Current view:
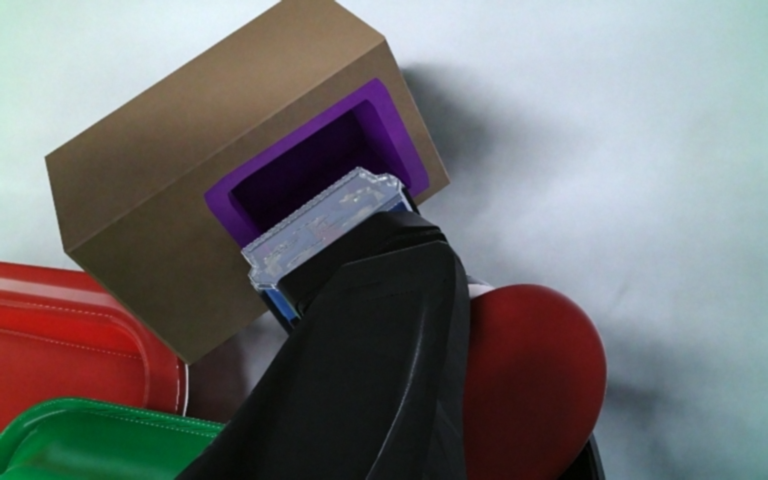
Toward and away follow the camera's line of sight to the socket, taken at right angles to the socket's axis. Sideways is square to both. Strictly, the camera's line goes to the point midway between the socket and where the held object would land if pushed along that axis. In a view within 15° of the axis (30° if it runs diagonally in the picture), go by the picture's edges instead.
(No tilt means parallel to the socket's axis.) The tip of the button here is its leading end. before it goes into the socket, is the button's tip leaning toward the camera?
no
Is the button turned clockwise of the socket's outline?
Yes.
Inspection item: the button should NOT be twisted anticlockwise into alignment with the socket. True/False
False
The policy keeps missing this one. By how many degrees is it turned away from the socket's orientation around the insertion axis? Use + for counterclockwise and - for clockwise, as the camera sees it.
-2.3°
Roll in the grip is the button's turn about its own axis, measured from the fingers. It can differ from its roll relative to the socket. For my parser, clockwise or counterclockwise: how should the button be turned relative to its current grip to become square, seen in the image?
counterclockwise
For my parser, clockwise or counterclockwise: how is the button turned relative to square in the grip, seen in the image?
clockwise
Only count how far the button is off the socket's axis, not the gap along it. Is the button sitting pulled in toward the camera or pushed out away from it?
Pushed out away from the camera, 9 mm.
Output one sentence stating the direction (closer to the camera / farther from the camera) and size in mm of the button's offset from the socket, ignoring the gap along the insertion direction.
The button is 9 mm farther from the camera.
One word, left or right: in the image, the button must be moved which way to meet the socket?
right
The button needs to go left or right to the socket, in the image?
Right
